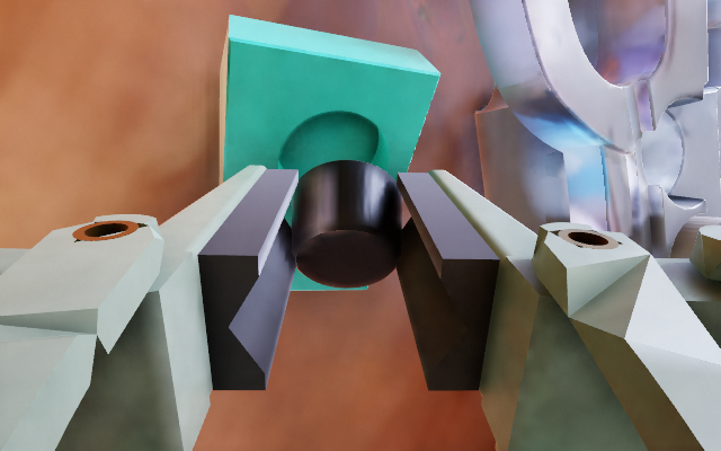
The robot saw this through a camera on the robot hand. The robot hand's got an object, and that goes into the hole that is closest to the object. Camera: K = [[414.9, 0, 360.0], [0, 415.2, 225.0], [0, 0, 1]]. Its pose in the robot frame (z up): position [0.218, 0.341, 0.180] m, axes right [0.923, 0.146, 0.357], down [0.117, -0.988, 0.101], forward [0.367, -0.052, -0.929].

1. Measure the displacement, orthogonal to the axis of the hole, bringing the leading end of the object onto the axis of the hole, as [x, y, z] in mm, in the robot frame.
[-1.0, 1.5, 1.0]

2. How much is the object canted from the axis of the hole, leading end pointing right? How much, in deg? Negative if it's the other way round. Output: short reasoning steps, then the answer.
Leading end at (347, 200)
10 mm back along its center line: (346, 230)
If it were straight, that would be at (355, 224)
The difference has a component of 9.6 px left
At about 4.08 px/mm, that's 9.6 / 4.08 = 2.4 mm
Its back end leans asin(2.4 / 10) = 14° that way, so its leading end points right
So: 14

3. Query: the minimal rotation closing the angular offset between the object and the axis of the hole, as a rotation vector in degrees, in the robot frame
[-13, 7, 4]

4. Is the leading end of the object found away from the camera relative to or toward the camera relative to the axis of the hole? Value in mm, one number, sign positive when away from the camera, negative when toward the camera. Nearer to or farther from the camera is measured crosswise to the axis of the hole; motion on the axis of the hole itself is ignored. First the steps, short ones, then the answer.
Leading end at (347, 200), hole at (334, 163)
Gap along the axis ≈ 15.6 mm
Pushed straight in, it lands at (336, 169)
Its miss has a component of 6.0 px away from the camera
Scale that way ≈ 2.95 px/mm
Offset = 6.0 / 2.95 = 2.0 mm
So: 2.0

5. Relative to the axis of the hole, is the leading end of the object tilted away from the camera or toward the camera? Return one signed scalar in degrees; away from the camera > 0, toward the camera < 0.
-6

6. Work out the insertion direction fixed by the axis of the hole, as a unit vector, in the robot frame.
[0.00, 0.55, -0.84]
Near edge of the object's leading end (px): (331, 159)
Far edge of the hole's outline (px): (348, 205)
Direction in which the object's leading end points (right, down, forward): [-0.02, -0.76, 0.65]
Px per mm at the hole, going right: 3.5
